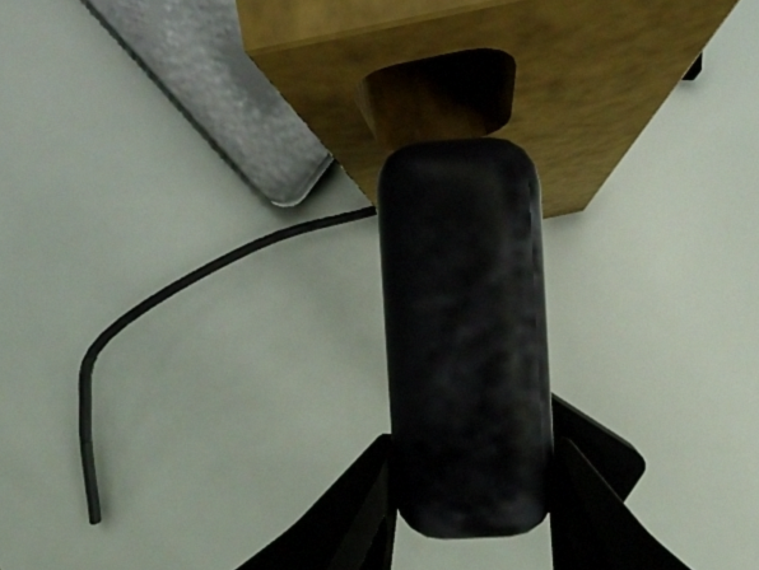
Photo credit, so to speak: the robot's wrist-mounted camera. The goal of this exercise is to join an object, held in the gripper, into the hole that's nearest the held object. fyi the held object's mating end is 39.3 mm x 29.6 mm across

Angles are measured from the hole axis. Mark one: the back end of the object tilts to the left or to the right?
left
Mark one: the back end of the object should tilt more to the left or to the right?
right
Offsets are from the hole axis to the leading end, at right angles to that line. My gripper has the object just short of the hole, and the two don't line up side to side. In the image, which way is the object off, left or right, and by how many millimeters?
Right, 1.8 mm
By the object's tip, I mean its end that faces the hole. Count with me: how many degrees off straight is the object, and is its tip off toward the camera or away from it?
7 degrees, toward the camera.
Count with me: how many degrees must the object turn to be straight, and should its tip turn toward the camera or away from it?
7 degrees, away from the camera.
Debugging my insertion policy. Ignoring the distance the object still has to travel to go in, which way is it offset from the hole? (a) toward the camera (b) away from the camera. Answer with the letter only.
a
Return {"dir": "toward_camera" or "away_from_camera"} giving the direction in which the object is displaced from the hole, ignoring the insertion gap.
{"dir": "toward_camera"}
